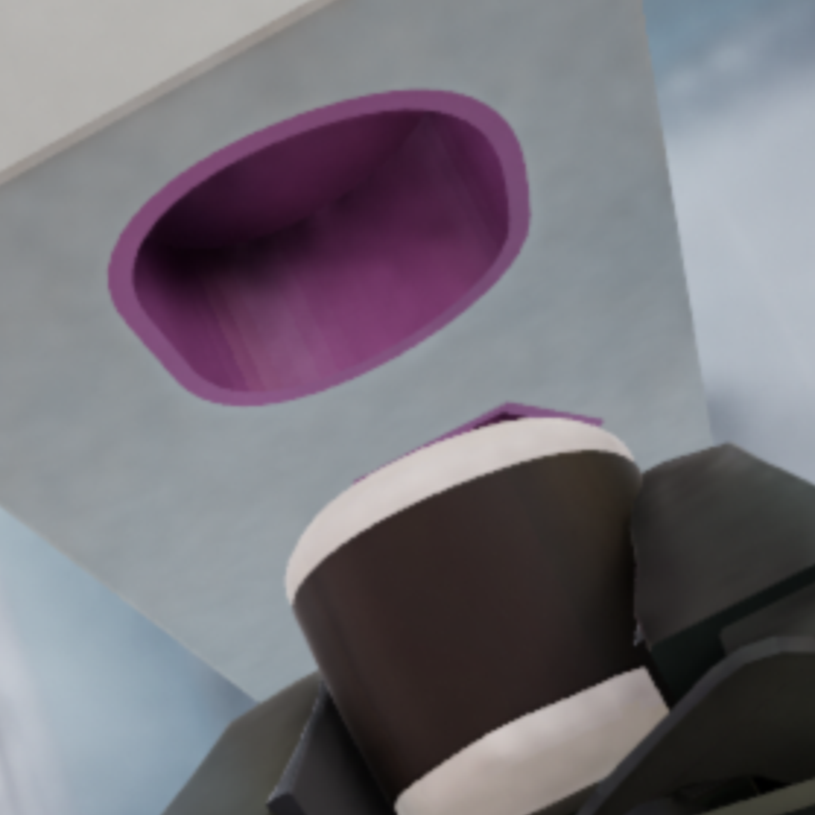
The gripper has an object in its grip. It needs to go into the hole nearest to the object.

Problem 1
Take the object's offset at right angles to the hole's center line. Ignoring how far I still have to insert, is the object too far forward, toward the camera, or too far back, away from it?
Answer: It's too far forward.
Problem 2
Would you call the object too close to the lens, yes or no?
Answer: Yes
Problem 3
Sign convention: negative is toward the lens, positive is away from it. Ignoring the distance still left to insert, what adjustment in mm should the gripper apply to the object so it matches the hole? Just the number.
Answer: 1.9
